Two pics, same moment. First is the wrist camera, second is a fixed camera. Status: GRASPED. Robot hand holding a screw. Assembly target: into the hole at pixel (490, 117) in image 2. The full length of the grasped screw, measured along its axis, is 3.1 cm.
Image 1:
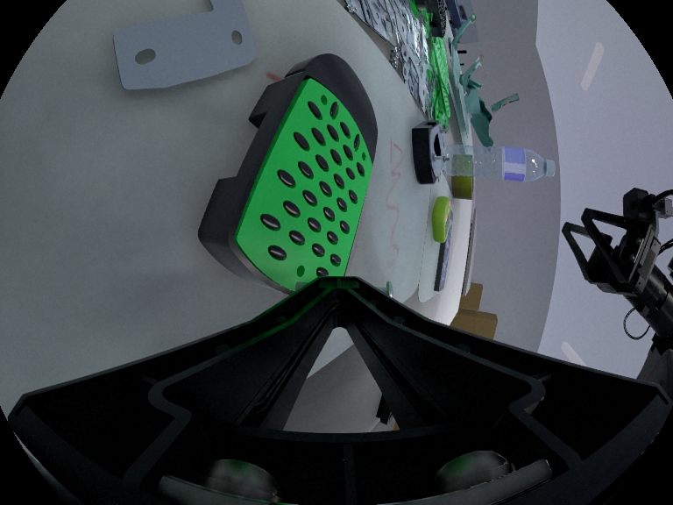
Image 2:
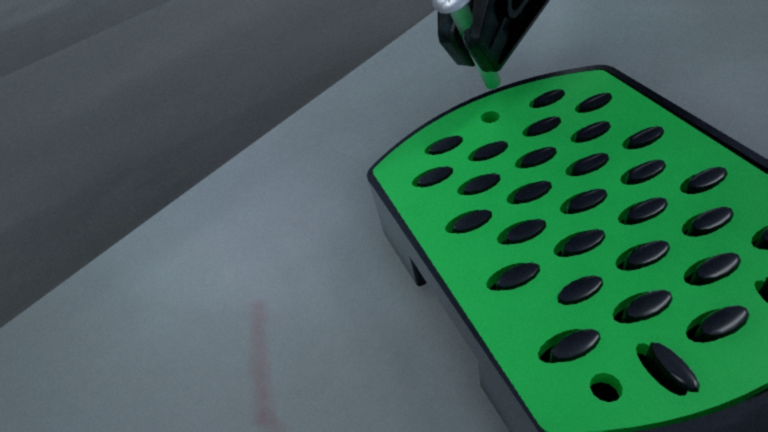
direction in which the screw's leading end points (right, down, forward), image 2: [0.43, 0.33, 0.84]
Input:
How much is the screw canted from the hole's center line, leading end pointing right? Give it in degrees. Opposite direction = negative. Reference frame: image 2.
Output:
13
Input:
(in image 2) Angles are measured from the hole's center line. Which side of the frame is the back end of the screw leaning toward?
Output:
Left
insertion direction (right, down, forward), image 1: [-0.84, -0.13, 0.53]
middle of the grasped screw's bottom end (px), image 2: (492, 82)
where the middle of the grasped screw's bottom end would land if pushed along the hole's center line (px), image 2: (493, 97)
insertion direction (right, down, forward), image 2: [0.19, 0.67, 0.72]
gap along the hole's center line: 4.2 mm
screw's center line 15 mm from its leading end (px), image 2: (474, 42)
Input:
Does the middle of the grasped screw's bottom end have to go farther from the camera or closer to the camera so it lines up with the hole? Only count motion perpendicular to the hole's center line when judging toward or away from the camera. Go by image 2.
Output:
closer
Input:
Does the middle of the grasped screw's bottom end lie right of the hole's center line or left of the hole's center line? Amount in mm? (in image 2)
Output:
1.0 mm right
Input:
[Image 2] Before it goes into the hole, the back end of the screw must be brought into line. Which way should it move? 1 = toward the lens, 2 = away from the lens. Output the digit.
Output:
2
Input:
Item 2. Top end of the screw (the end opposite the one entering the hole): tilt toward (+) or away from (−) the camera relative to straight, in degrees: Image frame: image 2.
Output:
21°
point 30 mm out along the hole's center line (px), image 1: (379, 287)
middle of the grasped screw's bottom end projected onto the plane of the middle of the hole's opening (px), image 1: (287, 284)
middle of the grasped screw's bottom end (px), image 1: (296, 287)
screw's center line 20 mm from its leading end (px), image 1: (358, 291)
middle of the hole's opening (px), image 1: (300, 271)
